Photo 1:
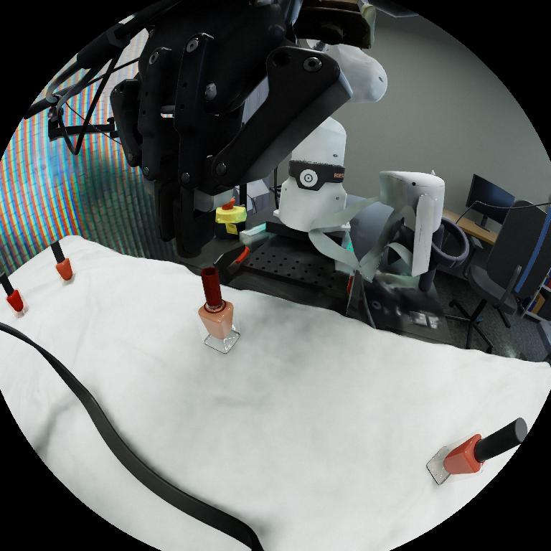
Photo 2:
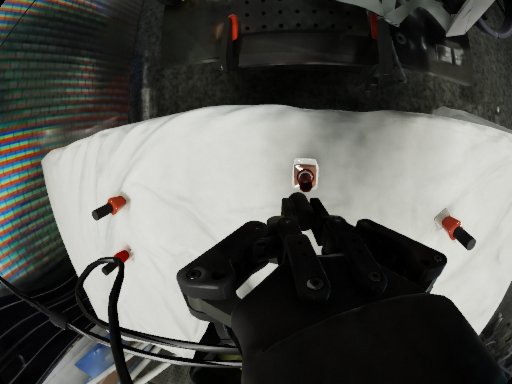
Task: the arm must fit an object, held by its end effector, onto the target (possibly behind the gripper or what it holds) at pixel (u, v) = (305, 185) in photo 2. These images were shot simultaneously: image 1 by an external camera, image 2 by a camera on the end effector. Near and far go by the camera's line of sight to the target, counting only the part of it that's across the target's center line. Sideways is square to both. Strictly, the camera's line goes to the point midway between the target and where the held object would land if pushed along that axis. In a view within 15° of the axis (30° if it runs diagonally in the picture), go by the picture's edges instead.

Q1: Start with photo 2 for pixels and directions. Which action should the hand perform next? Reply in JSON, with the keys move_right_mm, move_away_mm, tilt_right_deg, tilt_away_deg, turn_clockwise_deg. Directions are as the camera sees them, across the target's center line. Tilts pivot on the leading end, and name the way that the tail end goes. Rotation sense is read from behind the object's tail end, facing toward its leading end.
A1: {"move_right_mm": 7.4, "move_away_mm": -8.0, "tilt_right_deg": -11, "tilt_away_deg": -4, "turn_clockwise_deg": 0}
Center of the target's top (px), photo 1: [209, 271]
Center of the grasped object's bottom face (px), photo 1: [189, 250]
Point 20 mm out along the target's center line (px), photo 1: [205, 246]
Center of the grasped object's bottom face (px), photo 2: [297, 201]
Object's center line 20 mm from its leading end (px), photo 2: [301, 211]
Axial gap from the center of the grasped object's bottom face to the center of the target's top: 19.4 mm
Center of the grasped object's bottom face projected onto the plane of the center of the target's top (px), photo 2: [297, 194]
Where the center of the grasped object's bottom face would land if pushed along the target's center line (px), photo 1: [194, 275]

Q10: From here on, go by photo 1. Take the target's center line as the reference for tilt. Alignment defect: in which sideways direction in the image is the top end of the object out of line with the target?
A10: Right
